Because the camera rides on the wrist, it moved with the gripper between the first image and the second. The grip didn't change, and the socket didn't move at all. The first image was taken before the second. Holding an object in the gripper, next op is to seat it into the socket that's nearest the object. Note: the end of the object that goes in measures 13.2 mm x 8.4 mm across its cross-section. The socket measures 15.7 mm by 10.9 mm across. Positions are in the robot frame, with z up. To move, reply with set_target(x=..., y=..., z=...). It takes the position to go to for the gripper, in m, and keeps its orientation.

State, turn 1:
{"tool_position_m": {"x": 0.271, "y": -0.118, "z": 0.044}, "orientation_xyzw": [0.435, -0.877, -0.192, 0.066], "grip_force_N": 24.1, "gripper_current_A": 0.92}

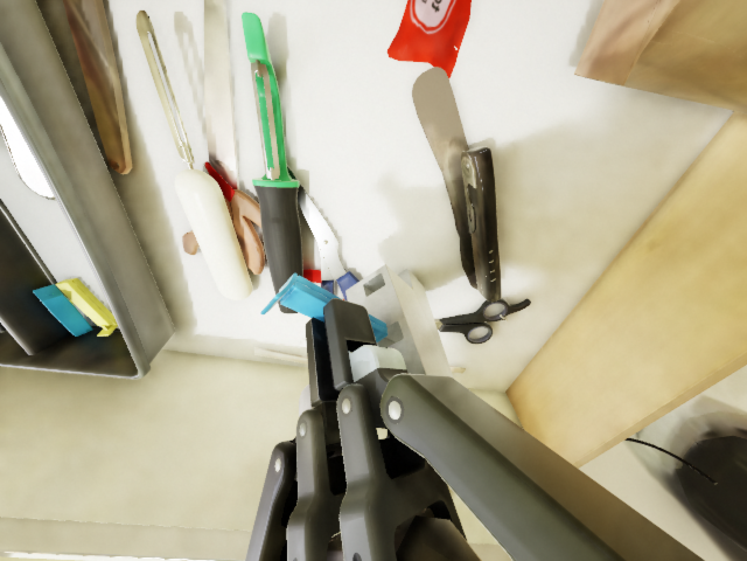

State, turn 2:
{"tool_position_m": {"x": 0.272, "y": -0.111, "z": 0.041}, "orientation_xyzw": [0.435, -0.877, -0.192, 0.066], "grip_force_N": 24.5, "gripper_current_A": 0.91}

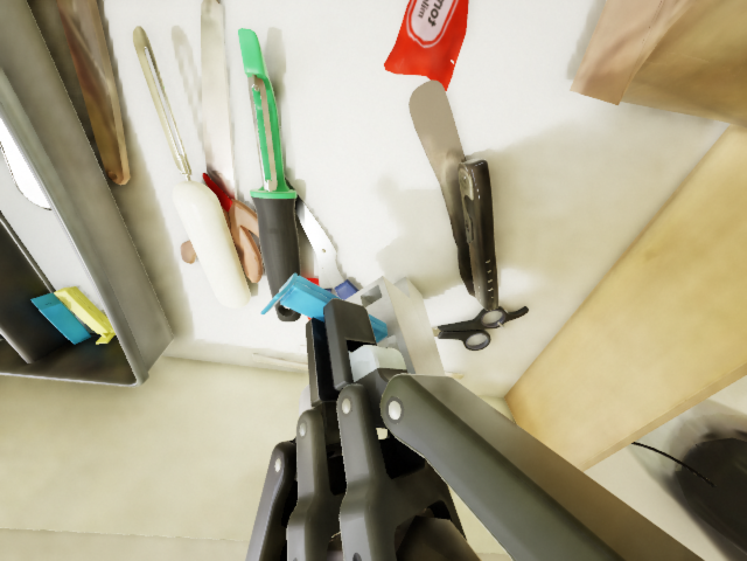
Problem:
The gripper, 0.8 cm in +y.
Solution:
set_target(x=0.272, y=-0.103, z=0.041)

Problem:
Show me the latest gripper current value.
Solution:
0.91 A
